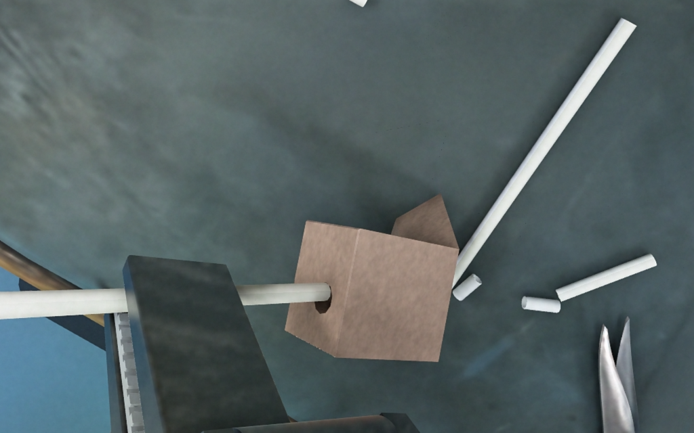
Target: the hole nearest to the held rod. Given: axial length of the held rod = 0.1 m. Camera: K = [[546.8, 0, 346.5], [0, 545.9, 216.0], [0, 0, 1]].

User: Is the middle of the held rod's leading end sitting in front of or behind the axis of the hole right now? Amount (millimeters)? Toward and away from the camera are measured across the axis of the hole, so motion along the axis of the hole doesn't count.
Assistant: in front, 1.6 mm

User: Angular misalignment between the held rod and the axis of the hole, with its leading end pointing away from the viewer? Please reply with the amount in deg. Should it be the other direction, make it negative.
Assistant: 6.8

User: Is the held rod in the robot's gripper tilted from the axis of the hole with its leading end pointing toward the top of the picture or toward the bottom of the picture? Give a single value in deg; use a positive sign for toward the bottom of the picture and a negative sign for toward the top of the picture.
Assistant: -7.2

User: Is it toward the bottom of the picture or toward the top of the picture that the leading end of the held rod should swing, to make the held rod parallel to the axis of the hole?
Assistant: down

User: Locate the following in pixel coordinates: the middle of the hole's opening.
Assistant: (323, 297)

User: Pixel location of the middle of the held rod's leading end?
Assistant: (324, 291)

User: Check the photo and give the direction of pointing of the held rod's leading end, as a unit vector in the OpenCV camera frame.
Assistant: [0.74, 0.06, 0.67]

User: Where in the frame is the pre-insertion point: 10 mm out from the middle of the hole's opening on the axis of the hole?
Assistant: (293, 294)

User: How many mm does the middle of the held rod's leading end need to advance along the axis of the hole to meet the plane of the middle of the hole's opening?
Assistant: 0.7 mm

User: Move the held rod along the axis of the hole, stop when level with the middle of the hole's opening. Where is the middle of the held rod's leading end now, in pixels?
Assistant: (326, 292)
